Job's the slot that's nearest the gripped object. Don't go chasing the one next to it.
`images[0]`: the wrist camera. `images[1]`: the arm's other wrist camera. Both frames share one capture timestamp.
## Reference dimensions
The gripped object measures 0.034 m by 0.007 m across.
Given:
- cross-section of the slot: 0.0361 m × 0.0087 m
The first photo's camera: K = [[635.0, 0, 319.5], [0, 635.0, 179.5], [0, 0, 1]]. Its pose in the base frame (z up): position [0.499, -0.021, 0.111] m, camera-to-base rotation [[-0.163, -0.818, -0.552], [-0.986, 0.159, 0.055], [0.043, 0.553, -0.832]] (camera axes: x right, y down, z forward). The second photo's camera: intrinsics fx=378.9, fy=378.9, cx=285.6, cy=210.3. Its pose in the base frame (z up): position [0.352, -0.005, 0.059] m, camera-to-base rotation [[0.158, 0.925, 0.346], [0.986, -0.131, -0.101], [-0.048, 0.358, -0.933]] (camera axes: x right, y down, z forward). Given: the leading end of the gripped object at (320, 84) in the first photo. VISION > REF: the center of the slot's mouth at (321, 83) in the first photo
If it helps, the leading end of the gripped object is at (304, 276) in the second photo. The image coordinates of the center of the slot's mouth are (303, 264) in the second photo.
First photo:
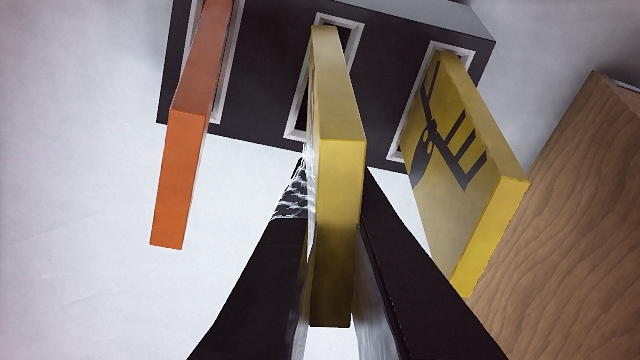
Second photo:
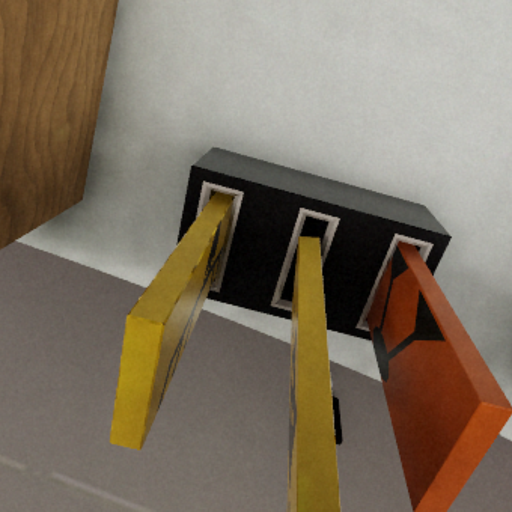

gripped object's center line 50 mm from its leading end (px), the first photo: (326, 145)
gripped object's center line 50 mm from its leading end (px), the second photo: (307, 414)
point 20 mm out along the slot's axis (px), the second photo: (303, 295)
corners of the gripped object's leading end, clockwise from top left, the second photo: (298, 235), (319, 237), (310, 311), (291, 310)
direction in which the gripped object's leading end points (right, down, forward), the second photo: [0.03, -0.51, 0.86]
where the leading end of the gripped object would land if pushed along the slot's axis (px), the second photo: (304, 269)
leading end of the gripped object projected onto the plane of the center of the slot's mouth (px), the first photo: (319, 77)
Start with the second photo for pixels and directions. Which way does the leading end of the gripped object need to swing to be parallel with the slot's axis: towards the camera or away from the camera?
away
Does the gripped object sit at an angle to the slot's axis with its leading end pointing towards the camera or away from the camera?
towards
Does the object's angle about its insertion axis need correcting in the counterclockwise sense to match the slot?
No.
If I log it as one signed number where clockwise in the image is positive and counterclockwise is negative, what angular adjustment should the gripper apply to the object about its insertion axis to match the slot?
11.2°
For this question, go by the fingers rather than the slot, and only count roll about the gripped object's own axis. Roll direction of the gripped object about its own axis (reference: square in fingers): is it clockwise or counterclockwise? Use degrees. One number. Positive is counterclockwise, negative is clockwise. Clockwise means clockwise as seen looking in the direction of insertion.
-1.4
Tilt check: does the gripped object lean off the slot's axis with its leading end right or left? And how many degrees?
left, 0.8 deg
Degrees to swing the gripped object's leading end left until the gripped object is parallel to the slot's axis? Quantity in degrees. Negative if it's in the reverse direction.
-0.8
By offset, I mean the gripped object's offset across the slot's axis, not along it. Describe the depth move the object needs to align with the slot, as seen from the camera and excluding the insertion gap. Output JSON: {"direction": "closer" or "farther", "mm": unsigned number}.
{"direction": "closer", "mm": 2.1}
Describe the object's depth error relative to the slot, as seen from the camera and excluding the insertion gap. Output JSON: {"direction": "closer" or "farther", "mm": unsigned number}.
{"direction": "farther", "mm": 2.1}
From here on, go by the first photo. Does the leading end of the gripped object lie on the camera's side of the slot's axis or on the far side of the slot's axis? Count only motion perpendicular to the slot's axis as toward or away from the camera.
camera's side
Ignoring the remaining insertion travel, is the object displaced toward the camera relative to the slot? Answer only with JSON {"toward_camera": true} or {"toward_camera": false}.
{"toward_camera": true}
